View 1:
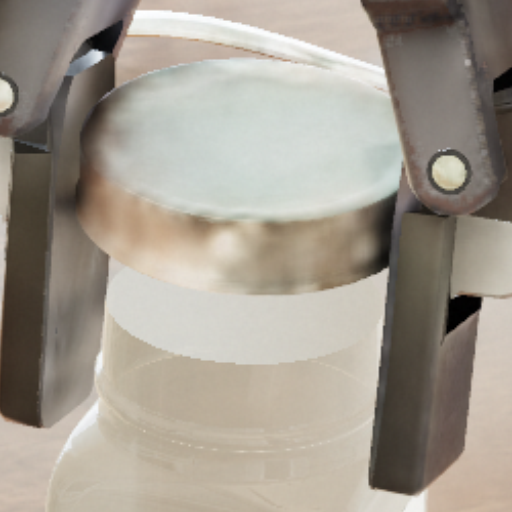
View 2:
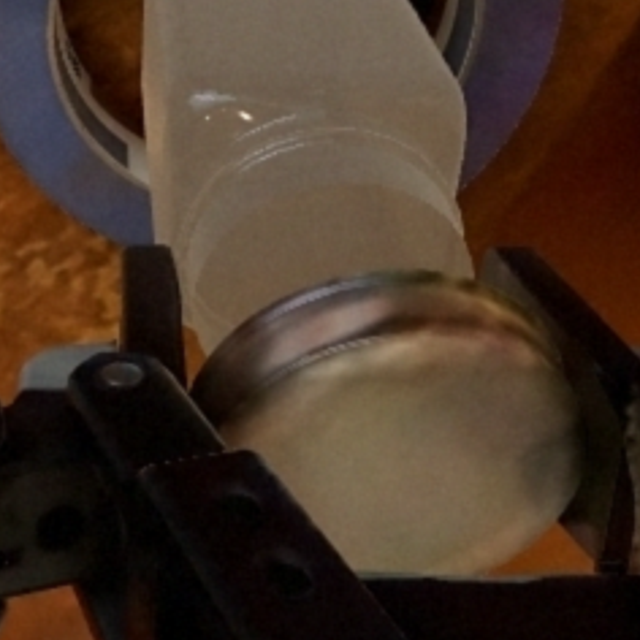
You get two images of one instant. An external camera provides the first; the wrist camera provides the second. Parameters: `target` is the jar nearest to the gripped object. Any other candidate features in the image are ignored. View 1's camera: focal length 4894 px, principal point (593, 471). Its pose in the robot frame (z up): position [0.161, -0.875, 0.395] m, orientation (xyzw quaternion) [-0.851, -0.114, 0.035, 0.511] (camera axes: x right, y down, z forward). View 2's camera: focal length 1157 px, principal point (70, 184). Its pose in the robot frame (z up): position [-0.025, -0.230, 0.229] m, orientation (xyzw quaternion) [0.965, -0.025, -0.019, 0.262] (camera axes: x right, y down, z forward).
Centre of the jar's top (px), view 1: (245, 299)
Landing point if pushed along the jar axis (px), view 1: (248, 317)
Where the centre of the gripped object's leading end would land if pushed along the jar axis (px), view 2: (345, 334)
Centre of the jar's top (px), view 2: (332, 304)
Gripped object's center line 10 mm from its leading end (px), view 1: (254, 141)

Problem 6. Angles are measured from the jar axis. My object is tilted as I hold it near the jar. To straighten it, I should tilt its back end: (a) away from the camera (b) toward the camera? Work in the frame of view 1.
a

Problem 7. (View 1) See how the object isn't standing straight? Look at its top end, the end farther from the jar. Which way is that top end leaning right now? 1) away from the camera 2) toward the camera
2
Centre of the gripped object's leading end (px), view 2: (369, 414)
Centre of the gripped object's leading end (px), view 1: (251, 209)
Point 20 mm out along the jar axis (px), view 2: (362, 407)

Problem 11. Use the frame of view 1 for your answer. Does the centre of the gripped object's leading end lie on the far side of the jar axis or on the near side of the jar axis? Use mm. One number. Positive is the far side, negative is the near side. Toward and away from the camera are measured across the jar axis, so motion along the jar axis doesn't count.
-5.4

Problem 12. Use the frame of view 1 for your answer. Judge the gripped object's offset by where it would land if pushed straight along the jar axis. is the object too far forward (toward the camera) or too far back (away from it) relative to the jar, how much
too far forward, 5.4 mm

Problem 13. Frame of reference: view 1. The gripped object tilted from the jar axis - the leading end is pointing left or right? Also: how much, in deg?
1° left
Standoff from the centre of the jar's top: 15.6 mm
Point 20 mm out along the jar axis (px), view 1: (248, 160)
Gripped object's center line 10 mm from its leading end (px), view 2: (389, 478)
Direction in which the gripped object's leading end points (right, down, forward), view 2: [-0.01, -0.56, 0.83]

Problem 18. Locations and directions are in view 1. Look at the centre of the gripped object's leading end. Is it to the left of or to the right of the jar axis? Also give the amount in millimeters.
0.5 mm right

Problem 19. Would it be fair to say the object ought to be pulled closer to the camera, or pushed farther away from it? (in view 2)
pulled

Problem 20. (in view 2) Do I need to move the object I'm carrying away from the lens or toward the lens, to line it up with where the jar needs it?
I need to move it toward the lens.
